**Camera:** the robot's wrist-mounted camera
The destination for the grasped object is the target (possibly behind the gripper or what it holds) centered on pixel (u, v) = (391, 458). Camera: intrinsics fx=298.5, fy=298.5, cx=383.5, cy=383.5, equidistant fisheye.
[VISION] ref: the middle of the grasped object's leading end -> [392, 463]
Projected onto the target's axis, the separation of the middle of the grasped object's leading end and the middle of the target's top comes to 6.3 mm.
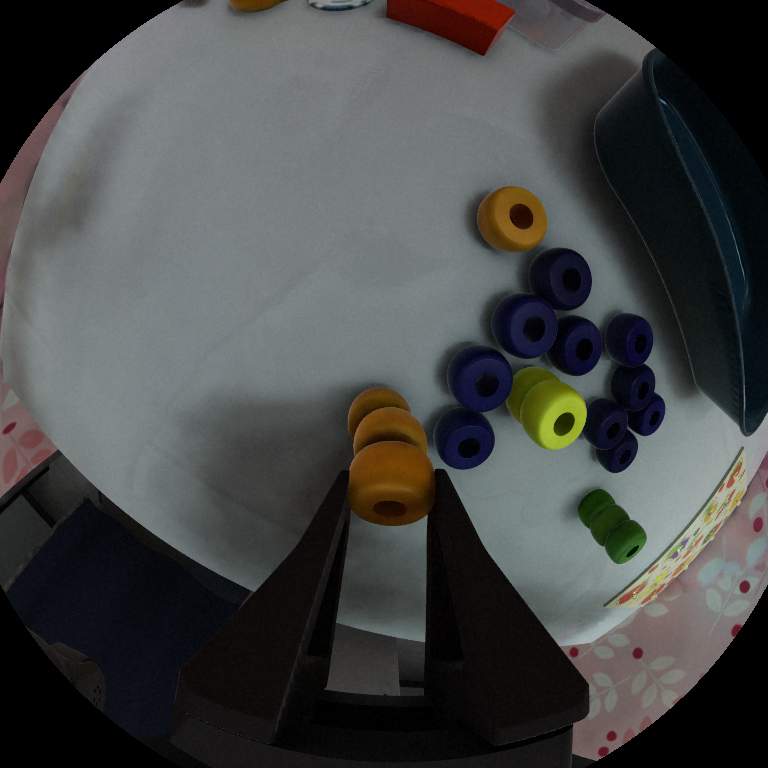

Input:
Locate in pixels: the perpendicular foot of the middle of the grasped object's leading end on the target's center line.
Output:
[392, 468]
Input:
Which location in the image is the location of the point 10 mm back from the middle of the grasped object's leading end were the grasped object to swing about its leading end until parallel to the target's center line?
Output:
[393, 481]
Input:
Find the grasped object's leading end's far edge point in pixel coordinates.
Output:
[395, 484]
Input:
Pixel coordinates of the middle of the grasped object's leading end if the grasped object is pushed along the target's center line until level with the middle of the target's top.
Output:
[391, 453]
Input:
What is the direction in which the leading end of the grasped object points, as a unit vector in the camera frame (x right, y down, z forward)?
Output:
[0.06, -0.59, 0.80]
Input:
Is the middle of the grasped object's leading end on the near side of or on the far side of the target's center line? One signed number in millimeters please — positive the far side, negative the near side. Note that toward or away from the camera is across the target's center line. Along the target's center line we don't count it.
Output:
-2.2
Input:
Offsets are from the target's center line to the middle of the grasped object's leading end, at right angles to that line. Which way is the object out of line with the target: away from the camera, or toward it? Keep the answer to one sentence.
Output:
It is out of line toward the camera.
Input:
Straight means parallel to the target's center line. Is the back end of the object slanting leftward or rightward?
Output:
It slants leftward.
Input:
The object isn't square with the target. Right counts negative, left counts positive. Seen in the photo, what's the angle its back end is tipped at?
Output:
6°
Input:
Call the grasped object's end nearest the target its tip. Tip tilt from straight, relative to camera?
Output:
16° toward the camera.
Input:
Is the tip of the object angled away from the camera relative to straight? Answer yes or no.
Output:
no
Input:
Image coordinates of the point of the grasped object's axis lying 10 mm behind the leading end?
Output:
[391, 487]
